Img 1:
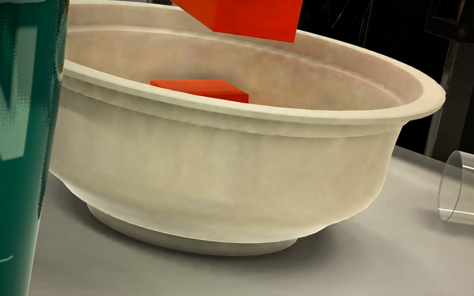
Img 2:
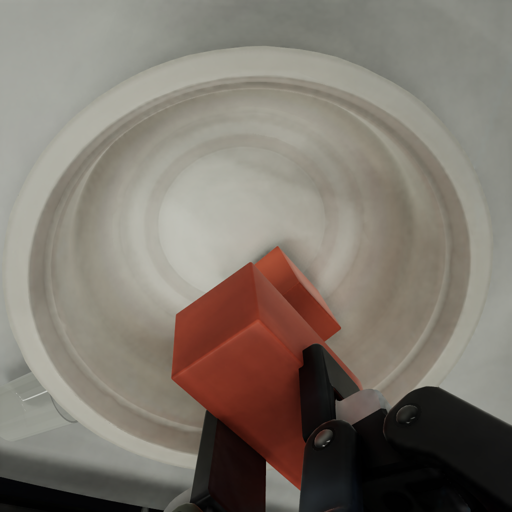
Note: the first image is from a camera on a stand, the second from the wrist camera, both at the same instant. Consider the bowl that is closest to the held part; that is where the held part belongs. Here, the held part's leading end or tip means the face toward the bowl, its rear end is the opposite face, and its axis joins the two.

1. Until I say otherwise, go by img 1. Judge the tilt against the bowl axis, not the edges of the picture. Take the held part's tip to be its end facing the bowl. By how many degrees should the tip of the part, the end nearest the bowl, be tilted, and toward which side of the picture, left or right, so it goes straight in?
2.1° to the right

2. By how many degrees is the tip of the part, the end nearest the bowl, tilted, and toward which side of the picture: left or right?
2.1° to the left

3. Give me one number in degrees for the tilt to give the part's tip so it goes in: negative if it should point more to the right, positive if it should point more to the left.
-2.1°

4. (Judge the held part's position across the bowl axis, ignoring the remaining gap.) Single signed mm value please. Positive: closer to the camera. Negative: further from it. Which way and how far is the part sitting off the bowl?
-13.5
